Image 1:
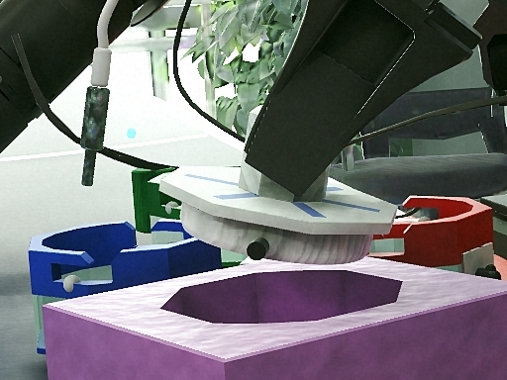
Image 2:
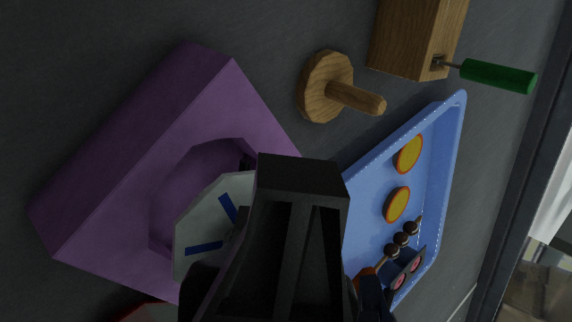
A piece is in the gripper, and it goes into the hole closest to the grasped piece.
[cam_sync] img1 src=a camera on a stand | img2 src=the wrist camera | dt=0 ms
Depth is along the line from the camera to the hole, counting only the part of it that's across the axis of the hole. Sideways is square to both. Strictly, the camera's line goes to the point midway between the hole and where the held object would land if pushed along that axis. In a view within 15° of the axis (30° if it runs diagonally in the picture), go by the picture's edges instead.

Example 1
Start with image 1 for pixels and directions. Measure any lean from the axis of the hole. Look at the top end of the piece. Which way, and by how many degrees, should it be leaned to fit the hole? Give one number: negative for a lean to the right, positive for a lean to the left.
+12.8°
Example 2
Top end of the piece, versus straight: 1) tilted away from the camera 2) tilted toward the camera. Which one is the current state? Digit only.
2
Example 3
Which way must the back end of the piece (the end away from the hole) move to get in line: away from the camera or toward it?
Away from the camera
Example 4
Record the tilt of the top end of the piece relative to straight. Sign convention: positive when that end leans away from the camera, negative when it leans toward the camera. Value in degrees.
-2.9°
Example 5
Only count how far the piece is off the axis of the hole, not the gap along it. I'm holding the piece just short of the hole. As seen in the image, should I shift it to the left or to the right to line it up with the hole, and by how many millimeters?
To the right, 1.9 mm
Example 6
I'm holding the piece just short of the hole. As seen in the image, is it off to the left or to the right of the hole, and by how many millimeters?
To the left, 1.9 mm
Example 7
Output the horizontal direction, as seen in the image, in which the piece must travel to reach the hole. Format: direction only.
right
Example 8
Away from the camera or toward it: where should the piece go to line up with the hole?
Toward it
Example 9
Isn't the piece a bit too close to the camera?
No
